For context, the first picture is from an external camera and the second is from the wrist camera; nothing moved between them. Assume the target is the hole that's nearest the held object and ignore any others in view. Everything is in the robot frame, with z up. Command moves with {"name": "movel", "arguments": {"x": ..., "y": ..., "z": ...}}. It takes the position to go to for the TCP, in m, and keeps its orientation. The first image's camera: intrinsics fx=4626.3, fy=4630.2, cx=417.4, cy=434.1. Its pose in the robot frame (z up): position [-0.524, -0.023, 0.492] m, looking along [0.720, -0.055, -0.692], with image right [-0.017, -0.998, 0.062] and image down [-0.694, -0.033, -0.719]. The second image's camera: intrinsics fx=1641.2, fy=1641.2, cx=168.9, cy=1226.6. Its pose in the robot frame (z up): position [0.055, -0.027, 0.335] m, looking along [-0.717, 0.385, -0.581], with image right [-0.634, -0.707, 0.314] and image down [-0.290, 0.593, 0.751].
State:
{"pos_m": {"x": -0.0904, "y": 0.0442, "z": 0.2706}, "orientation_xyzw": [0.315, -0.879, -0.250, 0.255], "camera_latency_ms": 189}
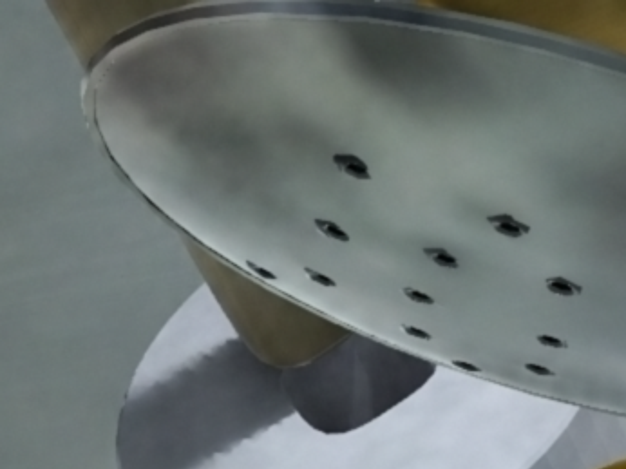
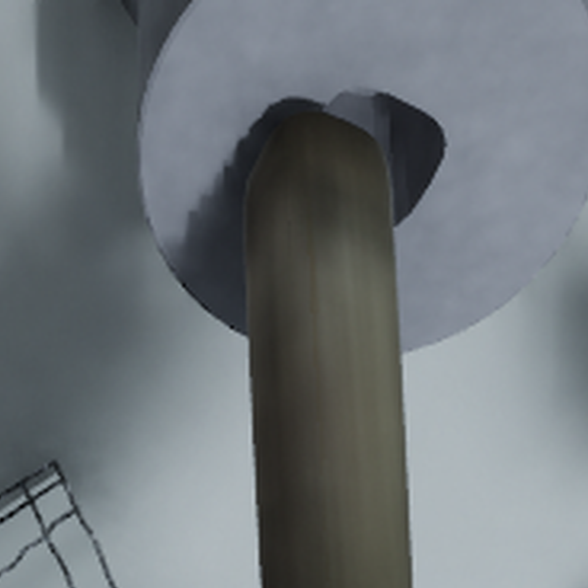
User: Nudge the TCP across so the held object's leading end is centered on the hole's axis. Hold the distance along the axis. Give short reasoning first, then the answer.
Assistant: Now at {"x": -0.0904, "y": 0.0442, "z": 0.2706}
Move by {"x": -0.0069, "y": -0.0044, "z": 0.0020}
x: -0.0904 - 0.0069 = -0.0973
y: 0.0442 - 0.0044 = 0.0398
z: 0.2706 + 0.0020 = 0.2726
So: {"name": "movel", "arguments": {"x": -0.0973, "y": 0.0398, "z": 0.2726}}
